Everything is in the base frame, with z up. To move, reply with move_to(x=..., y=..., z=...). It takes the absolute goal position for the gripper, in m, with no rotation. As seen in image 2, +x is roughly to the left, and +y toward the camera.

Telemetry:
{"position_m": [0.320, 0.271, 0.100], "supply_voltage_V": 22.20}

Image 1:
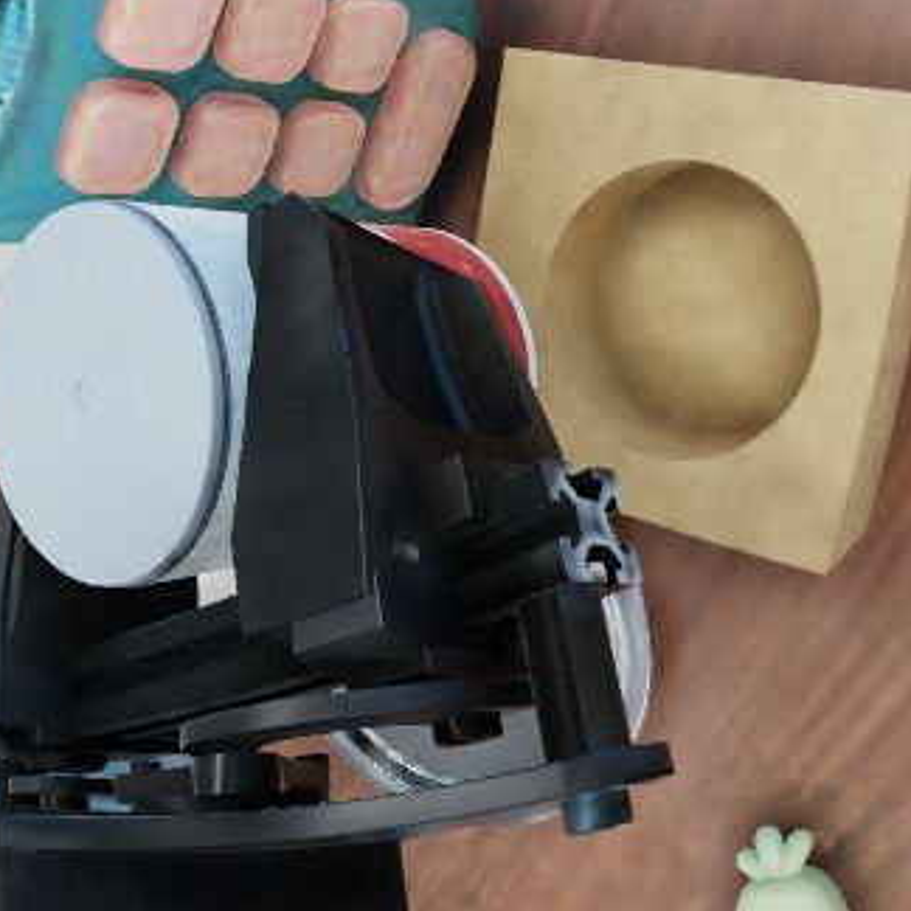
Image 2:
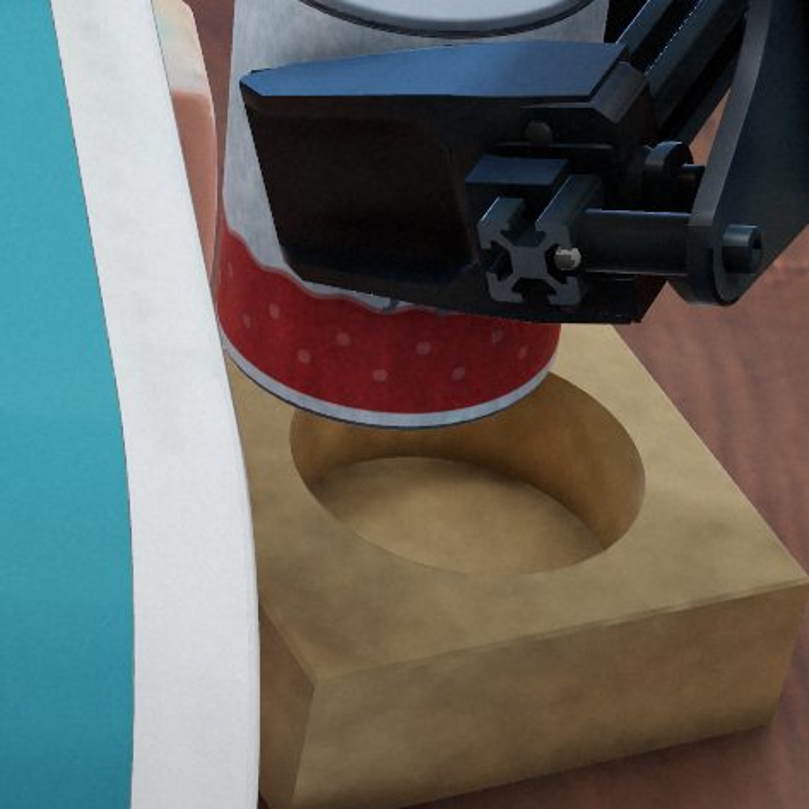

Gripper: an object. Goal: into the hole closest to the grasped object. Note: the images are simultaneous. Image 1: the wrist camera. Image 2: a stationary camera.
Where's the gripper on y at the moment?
0.271

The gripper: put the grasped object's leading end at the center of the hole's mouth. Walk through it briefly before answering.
Now at [0.320, 0.271, 0.100]
Move by [-0.017, -0.021, -0.035]
x: 0.320 - 0.017 = 0.303
y: 0.271 - 0.021 = 0.250
z: 0.100 - 0.035 = 0.065
So: move_to(x=0.303, y=0.250, z=0.065)

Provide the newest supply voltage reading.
22.20 V

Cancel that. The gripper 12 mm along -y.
move_to(x=0.320, y=0.259, z=0.100)
